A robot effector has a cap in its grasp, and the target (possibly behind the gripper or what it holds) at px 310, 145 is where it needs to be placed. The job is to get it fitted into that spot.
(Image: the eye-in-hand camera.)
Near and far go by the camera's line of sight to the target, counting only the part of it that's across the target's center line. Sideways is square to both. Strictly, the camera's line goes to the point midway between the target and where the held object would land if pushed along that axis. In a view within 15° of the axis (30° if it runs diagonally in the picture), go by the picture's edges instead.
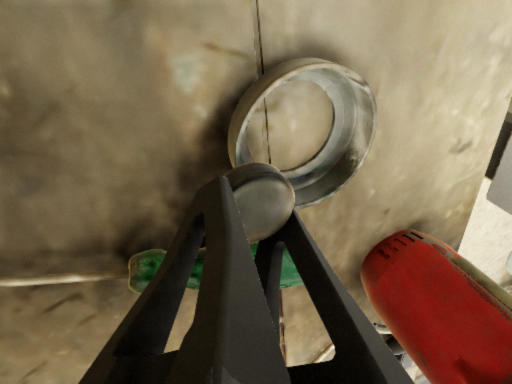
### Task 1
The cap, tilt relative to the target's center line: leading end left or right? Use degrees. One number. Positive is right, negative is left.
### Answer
1
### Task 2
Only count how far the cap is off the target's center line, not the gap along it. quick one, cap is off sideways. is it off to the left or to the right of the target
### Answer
to the left
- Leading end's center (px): (248, 196)
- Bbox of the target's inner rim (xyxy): [240, 69, 374, 207]
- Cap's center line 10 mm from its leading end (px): (257, 210)
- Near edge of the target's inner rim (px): (271, 91)
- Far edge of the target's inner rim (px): (340, 186)
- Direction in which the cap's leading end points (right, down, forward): [-0.36, -0.53, 0.77]
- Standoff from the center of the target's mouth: 0.7 mm
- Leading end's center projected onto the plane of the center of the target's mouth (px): (247, 195)
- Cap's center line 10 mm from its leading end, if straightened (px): (257, 210)
